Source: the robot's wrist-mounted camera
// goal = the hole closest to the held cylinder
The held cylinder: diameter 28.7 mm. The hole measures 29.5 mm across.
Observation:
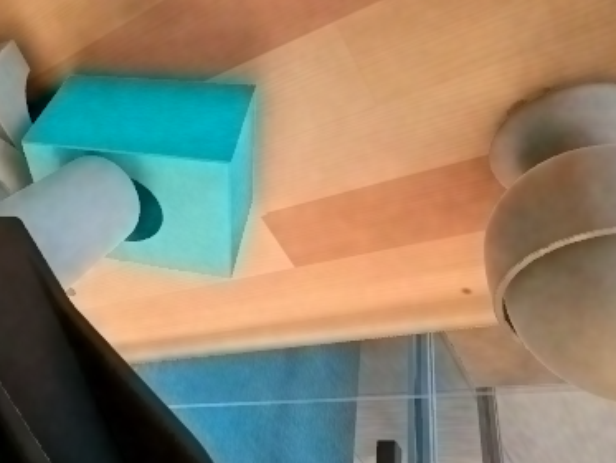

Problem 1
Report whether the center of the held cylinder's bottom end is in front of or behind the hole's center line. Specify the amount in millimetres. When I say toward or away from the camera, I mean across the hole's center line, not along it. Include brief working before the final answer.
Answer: Leading end at (98, 200), hole at (118, 208)
Gap along the axis ≈ 5.1 mm
Pushed straight in, it lands at (104, 189)
Its miss has a component of 10.6 px toward the viewer
Scale that way ≈ 2.14 px/mm
Offset = 10.6 / 2.14 = 5.0 mm
So: 5.0 mm in front
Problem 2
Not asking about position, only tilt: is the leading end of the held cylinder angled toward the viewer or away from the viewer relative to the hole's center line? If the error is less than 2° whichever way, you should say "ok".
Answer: Away
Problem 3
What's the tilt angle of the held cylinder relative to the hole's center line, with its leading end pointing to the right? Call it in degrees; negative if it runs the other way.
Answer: 16
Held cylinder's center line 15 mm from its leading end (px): (72, 218)
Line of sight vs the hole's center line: 48°
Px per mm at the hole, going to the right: 3.1
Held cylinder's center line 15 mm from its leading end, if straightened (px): (80, 233)
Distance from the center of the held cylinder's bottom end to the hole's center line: 8.5 mm
